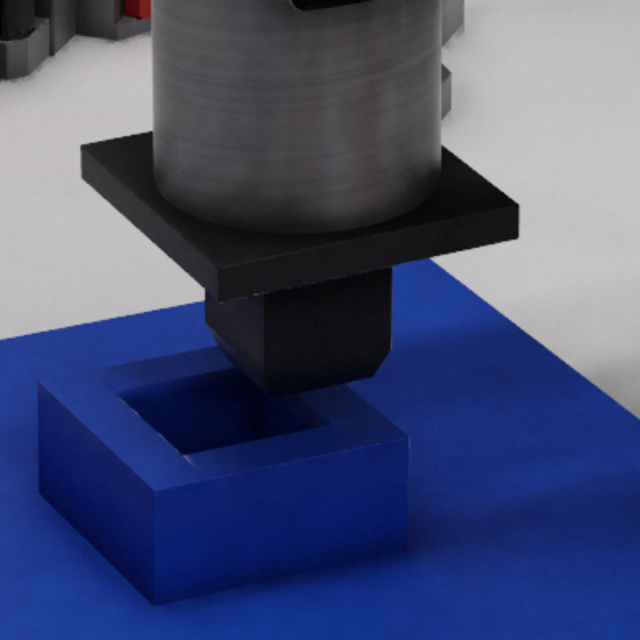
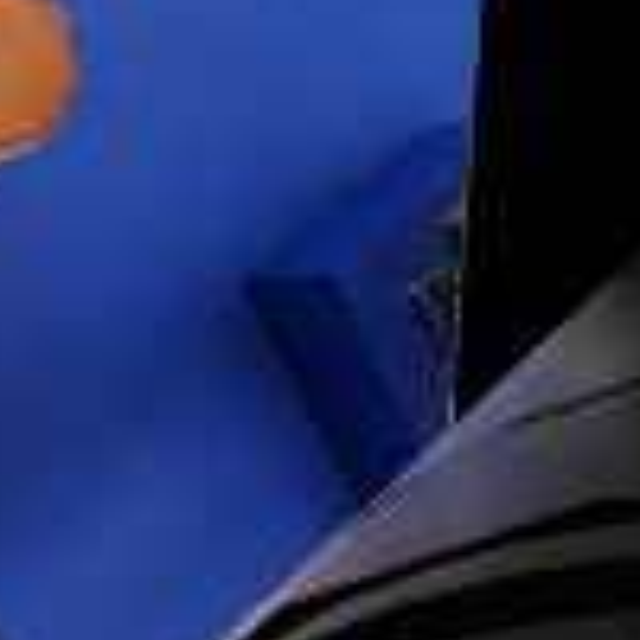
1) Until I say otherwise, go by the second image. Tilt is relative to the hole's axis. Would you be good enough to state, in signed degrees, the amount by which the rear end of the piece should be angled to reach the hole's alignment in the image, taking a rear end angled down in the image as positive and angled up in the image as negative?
+2°

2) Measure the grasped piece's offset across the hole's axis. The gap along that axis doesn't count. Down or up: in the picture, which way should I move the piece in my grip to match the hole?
down

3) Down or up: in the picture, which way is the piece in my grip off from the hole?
up

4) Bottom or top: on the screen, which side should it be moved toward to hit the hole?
bottom

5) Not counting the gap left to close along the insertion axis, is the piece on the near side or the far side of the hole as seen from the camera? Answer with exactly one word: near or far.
near

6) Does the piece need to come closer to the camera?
No.
